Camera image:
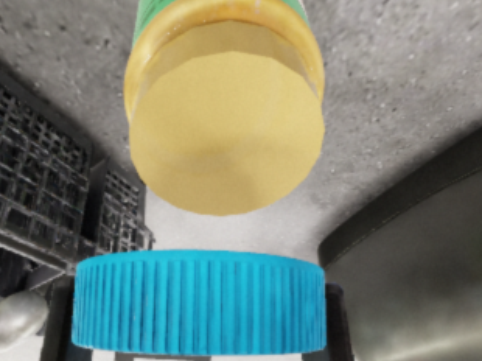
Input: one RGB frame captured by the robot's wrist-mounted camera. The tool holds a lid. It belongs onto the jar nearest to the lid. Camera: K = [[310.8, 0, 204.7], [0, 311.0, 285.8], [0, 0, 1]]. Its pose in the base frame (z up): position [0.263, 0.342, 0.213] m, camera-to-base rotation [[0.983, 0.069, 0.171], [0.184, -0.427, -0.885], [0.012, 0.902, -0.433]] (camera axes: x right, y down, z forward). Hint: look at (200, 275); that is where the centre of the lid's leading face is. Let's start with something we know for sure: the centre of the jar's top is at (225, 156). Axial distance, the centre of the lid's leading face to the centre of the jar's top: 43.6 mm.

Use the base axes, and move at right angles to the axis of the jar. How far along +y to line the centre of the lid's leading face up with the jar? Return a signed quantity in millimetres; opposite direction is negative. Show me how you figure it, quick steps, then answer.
Move right ≈ 9.1 mm, along [0.97, 0.23, 0.00]
Move farther from the camera ≈ -6.2 mm, along [0.23, -0.97, 0.00]
y: 9.1 × 0.23 + -6.2 × -0.97 = 8.1 mm
So: 8.1
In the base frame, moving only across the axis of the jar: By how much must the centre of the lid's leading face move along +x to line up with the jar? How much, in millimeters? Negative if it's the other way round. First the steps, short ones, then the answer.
Move right ≈ 9.1 mm, along [0.97, 0.23, 0.00]
Move farther from the camera ≈ -6.2 mm, along [0.23, -0.97, 0.00]
x: 9.1 × 0.97 + -6.2 × 0.23 = 7.4 mm
So: 7.4
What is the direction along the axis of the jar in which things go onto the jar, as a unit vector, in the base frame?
[0.00, 0.00, -1.00]
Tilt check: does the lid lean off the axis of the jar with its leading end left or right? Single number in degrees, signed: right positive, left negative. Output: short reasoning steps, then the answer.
Leading end at (200, 275)
20 mm back along its center line: (199, 340)
If it were straight, that would be at (201, 337)
The difference has a component of 3.2 px left
At about 3.41 px/mm, that's 3.2 / 3.41 = 0.9 mm
Its rear end leans asin(0.9 / 20) = 3° that way, so its leading end points right
So: 3
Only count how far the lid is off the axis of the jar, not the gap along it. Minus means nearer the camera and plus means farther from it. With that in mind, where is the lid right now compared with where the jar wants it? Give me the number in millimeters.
+6.2 mm
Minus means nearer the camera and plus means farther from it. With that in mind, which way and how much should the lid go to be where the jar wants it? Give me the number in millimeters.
-6.2 mm
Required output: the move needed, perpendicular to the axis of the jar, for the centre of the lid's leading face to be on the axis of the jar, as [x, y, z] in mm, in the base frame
[7.5, 8.1, 0.0]
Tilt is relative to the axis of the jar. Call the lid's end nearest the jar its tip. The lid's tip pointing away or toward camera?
toward
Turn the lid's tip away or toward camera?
away
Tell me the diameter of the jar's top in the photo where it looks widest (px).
195 px
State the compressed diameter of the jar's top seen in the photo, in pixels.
162 px
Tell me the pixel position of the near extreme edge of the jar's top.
(226, 50)
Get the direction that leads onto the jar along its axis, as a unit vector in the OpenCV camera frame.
[-0.01, -0.90, 0.43]
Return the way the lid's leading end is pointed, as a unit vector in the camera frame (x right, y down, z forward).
[0.02, -0.99, 0.11]
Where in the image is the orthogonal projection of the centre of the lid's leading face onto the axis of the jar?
(231, 264)
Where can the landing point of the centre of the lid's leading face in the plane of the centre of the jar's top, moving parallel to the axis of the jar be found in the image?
(200, 170)
